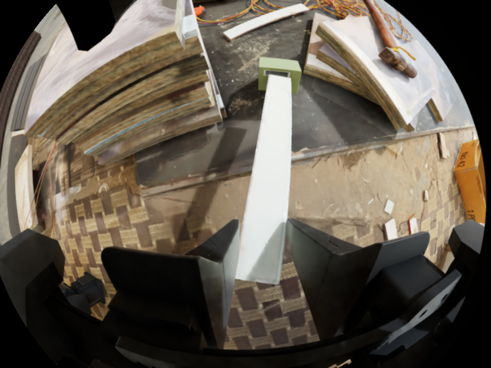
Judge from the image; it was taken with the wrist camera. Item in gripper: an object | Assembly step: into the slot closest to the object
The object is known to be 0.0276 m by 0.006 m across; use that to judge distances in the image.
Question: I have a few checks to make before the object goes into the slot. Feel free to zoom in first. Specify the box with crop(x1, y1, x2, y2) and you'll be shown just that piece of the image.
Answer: crop(230, 40, 330, 140)
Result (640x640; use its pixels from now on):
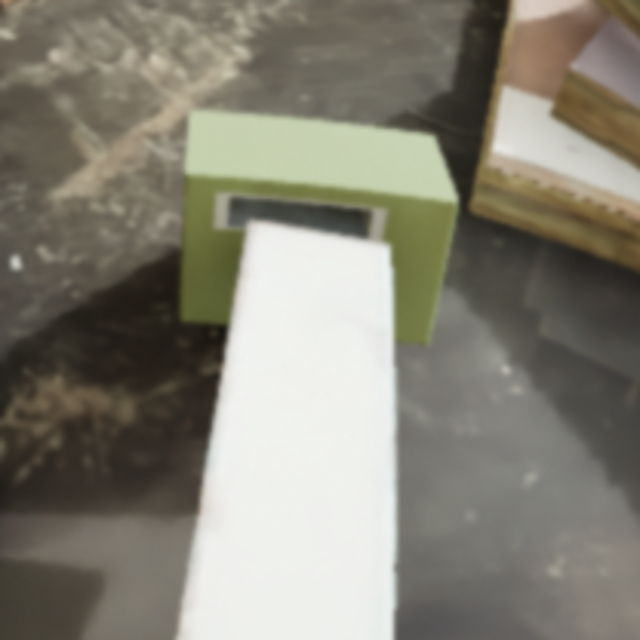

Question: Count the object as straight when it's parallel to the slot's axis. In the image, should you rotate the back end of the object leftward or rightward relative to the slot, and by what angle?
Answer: Rightward, 4.9°

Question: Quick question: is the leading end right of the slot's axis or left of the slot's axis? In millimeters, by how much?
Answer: 2.8 mm right

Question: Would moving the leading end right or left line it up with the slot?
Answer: Left
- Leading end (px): (317, 243)
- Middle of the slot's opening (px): (300, 217)
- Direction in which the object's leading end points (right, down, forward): [0.17, -0.88, 0.45]
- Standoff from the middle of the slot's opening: 11.7 mm
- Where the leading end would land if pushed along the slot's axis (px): (314, 218)
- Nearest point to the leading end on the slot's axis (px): (302, 242)
